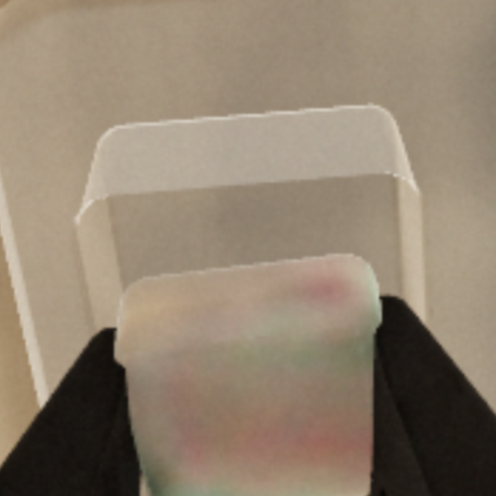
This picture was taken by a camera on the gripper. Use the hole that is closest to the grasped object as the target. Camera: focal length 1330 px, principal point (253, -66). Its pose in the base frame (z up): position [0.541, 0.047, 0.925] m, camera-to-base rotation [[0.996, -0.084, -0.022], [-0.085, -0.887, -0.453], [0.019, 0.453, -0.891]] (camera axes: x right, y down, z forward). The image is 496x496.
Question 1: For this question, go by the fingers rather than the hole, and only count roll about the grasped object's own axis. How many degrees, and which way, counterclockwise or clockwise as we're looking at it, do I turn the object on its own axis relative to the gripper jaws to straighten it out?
7 degrees clockwise
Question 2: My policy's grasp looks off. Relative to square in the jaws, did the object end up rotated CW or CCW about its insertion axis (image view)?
CCW
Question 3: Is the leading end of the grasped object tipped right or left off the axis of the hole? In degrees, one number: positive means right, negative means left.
0
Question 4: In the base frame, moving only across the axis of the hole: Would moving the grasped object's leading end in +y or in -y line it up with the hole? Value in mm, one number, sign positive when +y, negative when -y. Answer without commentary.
0.3
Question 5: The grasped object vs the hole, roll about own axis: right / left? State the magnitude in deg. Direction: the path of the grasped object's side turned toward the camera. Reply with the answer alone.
left, 3 degrees
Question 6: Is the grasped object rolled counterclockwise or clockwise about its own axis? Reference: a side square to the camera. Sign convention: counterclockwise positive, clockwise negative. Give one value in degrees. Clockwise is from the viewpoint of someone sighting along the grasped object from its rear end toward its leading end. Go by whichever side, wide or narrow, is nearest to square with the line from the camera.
7
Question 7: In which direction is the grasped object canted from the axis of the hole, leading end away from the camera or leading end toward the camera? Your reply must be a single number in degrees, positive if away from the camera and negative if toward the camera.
2
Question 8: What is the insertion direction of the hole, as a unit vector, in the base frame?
[0.00, 0.00, -1.00]
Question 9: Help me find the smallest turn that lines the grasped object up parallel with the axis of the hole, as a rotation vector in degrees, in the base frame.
[2, 0, 0]
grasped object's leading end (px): (259, 342)
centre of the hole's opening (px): (259, 313)
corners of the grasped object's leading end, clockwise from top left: (119, 269), (368, 239), (390, 410), (157, 437)
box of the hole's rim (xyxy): [68, 173, 431, 438]
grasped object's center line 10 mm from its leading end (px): (261, 432)
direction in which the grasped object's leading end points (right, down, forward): [-0.01, -0.42, 0.91]
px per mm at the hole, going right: 11.5
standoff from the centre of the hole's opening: 3.1 mm
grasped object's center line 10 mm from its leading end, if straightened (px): (262, 435)
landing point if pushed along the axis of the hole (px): (258, 316)
